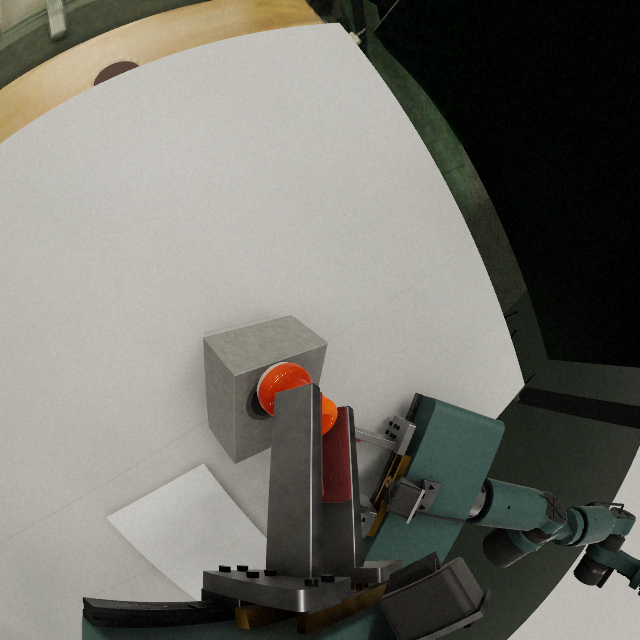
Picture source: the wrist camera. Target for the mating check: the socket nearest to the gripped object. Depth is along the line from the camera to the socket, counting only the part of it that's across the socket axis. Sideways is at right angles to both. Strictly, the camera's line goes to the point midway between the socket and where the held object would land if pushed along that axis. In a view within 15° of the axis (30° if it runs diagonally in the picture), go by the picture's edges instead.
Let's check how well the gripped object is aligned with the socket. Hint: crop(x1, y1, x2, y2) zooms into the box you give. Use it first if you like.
crop(220, 270, 410, 460)
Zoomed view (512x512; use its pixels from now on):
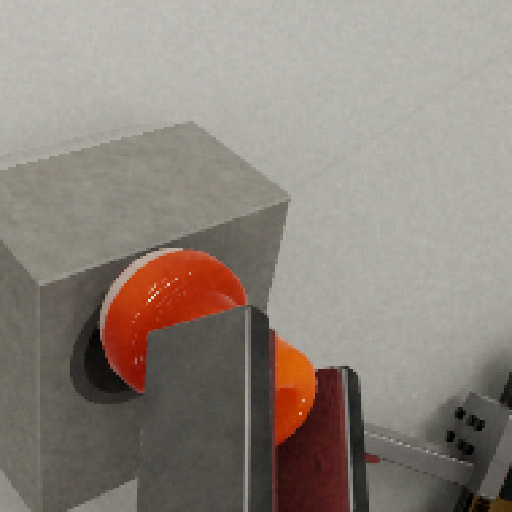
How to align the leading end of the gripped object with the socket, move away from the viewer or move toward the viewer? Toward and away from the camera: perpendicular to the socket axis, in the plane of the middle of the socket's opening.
away
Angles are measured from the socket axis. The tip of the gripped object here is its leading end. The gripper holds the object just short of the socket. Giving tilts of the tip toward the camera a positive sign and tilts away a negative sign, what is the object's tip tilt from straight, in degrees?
-11°
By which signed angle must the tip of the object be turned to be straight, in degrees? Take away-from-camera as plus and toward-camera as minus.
-11°
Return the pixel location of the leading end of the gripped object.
[152, 303]
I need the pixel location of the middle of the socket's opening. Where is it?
[145, 336]
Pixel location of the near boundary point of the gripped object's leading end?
[118, 268]
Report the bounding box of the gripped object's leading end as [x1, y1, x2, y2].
[97, 246, 204, 358]
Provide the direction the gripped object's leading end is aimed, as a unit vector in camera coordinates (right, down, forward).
[-0.62, -0.31, 0.72]
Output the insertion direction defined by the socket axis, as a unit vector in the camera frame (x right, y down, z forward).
[-0.65, -0.46, 0.61]
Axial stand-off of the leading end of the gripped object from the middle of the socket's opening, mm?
4 mm
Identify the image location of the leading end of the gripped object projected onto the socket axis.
[156, 348]
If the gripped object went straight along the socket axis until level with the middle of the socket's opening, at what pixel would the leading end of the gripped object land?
[140, 291]
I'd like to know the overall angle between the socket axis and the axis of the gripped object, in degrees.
11°
